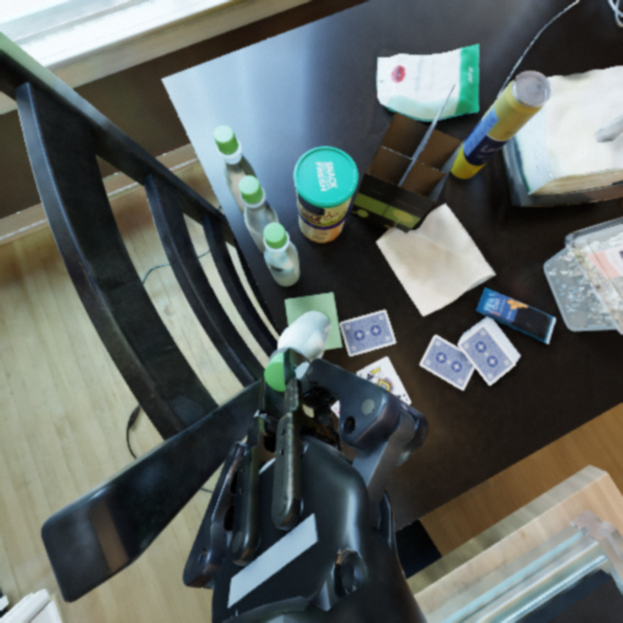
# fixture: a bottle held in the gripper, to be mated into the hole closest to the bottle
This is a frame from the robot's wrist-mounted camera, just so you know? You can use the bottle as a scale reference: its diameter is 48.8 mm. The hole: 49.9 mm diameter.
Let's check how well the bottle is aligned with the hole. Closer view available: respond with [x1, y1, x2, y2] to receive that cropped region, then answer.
[250, 250, 380, 380]
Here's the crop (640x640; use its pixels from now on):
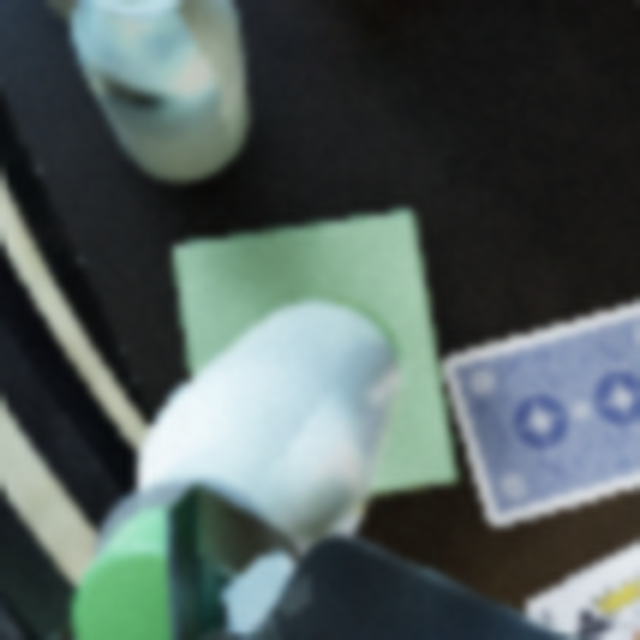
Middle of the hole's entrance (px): [326, 374]
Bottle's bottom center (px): [317, 385]
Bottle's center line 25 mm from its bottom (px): [303, 405]
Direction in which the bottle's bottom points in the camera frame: [0.17, -0.15, 0.97]
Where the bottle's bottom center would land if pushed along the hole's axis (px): [314, 390]
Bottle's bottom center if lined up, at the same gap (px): [330, 367]
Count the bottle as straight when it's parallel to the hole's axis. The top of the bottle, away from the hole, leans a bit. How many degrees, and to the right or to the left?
11° to the left
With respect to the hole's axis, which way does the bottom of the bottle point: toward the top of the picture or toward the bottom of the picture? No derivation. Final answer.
Up
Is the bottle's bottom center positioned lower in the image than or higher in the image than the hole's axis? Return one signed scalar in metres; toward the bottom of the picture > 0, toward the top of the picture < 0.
0.0052
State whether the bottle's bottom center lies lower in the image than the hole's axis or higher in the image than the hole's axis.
Lower
